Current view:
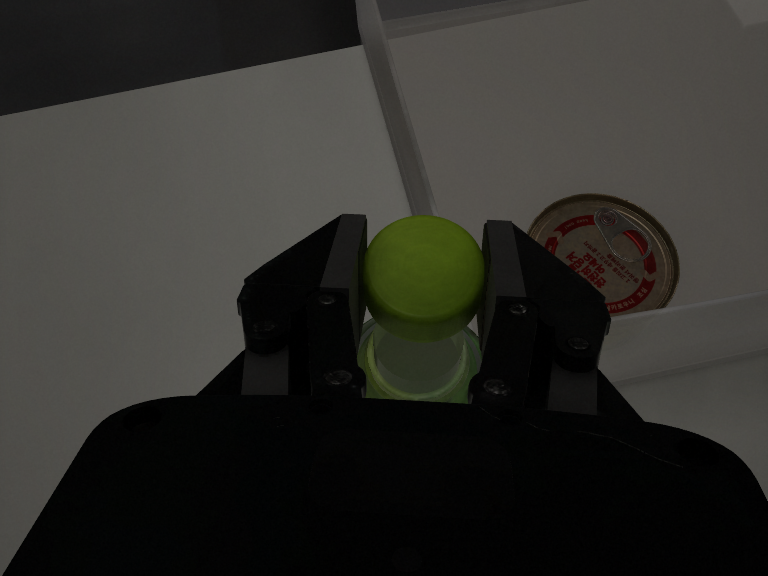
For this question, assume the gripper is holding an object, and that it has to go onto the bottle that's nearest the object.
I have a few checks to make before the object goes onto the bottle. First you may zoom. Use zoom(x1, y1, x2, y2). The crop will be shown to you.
zoom(340, 210, 570, 440)
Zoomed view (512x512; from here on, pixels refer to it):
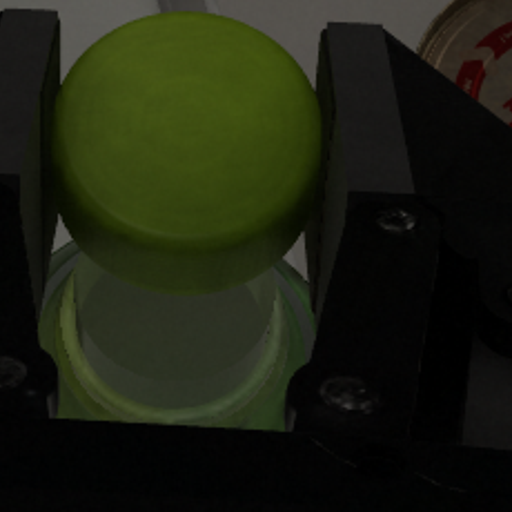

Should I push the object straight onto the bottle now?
No. Shift the object 4 mm toward the camera. Then guide it straight on.
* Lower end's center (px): (184, 172)
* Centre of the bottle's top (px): (174, 285)
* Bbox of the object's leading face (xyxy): [52, 58, 316, 296]
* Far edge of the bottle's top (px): (181, 193)
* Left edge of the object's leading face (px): (52, 162)
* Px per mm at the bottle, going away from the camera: 7.3
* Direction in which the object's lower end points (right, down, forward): [0.03, 0.43, 0.90]
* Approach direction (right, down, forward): [0.01, 0.45, 0.90]
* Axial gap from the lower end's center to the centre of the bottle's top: 25 mm
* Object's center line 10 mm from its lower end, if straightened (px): (187, 131)
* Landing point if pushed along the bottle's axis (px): (177, 260)
